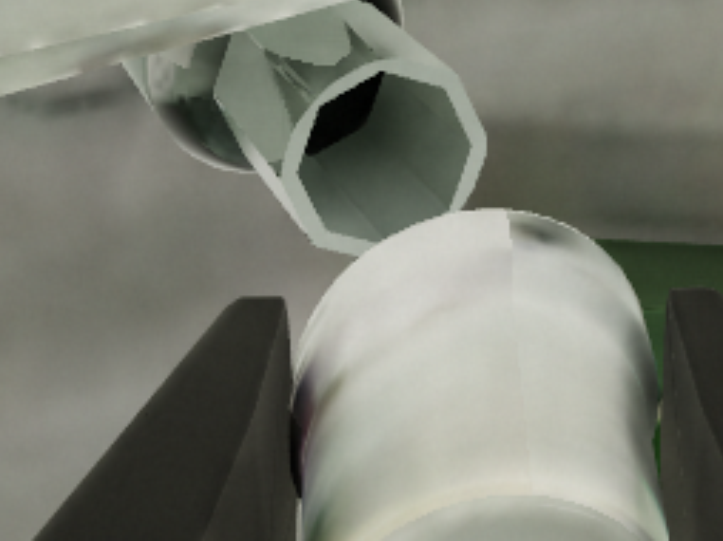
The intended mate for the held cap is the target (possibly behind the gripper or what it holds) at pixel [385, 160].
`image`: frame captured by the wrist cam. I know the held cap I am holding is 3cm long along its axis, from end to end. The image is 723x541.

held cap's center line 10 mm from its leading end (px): (474, 447)
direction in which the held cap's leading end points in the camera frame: [-0.03, -0.22, 0.97]
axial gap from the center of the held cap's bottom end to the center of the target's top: 37.0 mm
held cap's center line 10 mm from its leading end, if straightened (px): (526, 437)
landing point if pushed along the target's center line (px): (313, 169)
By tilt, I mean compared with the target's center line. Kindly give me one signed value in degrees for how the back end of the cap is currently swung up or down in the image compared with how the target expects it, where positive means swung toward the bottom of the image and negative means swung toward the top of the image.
+2°
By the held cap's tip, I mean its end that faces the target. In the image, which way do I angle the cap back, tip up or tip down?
Tip down
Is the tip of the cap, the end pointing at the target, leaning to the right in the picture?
Yes
